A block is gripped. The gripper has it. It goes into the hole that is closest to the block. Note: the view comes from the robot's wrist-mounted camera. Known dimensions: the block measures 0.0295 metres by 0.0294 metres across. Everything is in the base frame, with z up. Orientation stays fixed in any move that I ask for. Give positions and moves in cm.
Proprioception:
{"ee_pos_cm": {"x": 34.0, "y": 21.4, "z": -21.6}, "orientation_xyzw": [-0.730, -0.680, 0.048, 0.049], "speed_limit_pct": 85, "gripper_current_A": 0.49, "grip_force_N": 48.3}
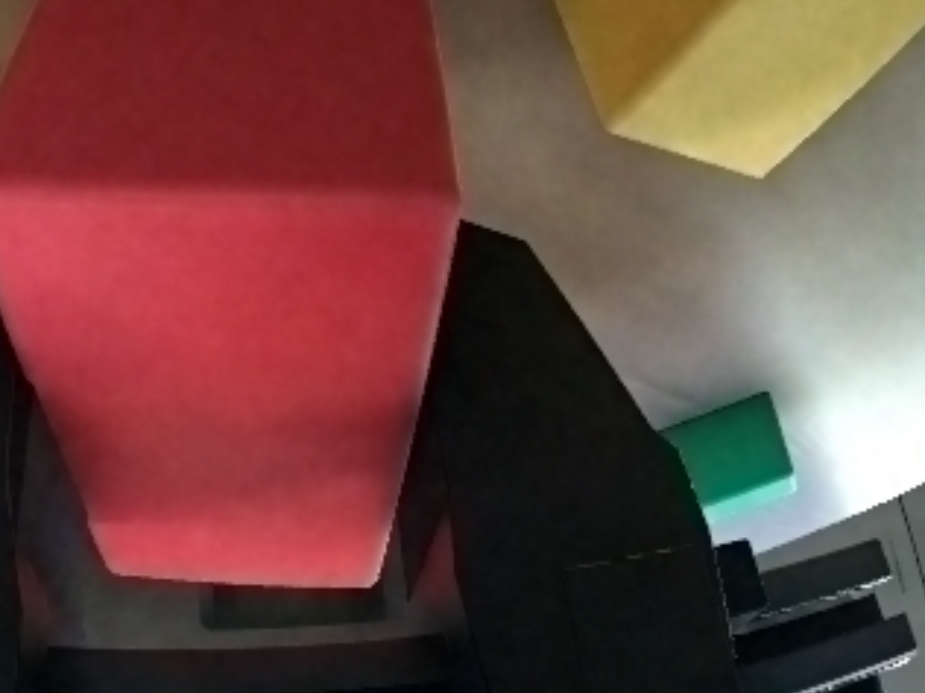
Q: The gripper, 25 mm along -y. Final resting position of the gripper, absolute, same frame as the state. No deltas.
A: {"x": 34.0, "y": 18.9, "z": -21.6}
